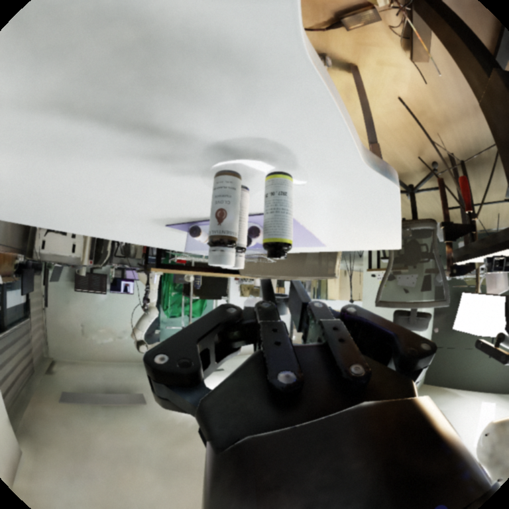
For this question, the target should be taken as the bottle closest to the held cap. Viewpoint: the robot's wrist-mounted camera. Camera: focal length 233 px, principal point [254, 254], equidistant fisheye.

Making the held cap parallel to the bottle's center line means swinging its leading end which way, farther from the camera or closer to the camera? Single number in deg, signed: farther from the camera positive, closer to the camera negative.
+6
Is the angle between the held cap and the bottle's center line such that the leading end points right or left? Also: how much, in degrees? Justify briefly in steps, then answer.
Leading end at [277, 295]
10 mm back along its center line: [276, 307]
If it were straight, that would be at [276, 307]
The difference has a component of 0.1 px left
At about 1.29 px/mm, that's 0.1 / 1.29 = 0.1 mm
Its back end leans asin(0.1 / 10) = 1° that way, so its leading end points right
So: right, 1°
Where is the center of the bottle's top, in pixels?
[276, 258]
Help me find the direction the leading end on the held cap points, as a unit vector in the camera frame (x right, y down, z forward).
[0.05, -1.00, 0.00]
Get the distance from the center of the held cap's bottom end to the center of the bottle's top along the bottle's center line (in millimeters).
28.7 mm
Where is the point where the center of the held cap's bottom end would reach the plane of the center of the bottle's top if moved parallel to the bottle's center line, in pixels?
[279, 258]
